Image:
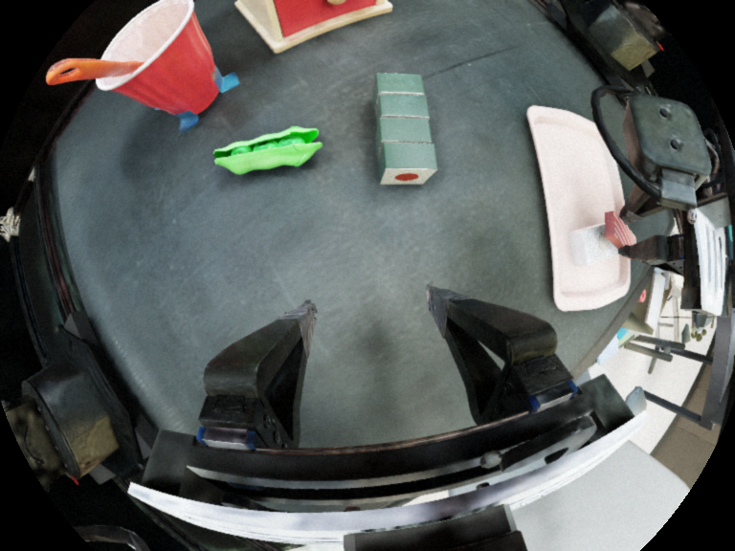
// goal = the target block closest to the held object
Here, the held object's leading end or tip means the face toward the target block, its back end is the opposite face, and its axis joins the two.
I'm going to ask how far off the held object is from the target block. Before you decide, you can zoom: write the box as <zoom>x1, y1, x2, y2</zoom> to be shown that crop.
<zoom>560, 210, 660, 310</zoom>
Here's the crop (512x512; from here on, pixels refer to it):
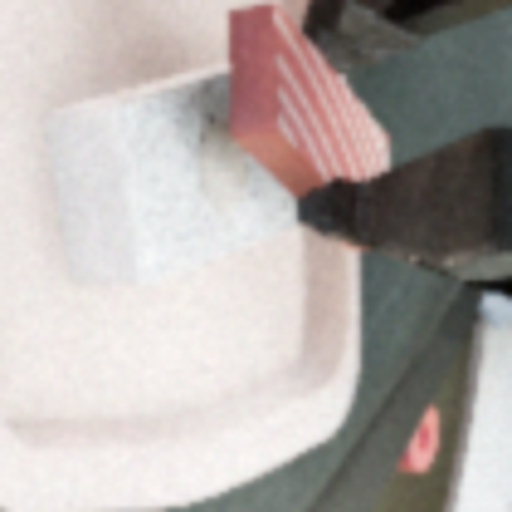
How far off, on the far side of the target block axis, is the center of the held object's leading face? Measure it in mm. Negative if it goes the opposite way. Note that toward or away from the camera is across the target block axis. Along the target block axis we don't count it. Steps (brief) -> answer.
Leading end at (293, 141), target block at (227, 165)
Gap along the axis ≈ 15.1 mm
Pushed straight on, it lands at (240, 145)
Its miss has a component of 15.4 px to the far side
Scale that way ≈ 2.49 px/mm
Offset = 15.4 / 2.49 = 6.2 mm
=> 6.2
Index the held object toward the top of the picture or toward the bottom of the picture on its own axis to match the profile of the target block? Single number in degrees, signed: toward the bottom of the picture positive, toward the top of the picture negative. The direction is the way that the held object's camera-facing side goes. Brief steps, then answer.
Across its leading end, its midline runs from (292, 83) to (292, 200)
Matched to the target block, that would run from (283, 80) to (301, 201)
So it's rolled about 27° toward the top of the picture
=> 27
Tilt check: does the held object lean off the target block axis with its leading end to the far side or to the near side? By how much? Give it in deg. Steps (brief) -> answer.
Leading end at (293, 141)
10 mm back along its center line: (334, 137)
If it were straight, that would be at (329, 138)
The difference has a component of 5.4 px to the far side
At about 2.31 px/mm, that's 5.4 / 2.31 = 2.3 mm
Its back end leans asin(2.3 / 10) = 13° that way, so its leading end points to the near side
=> 13 deg to the near side
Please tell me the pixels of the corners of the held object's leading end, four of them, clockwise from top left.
(223, 11), (345, 143), (345, 251), (225, 137)
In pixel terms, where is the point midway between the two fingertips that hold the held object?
(303, 139)
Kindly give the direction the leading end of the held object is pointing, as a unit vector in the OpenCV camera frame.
[-0.28, 0.00, 0.96]
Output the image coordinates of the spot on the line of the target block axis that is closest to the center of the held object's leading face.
(280, 162)
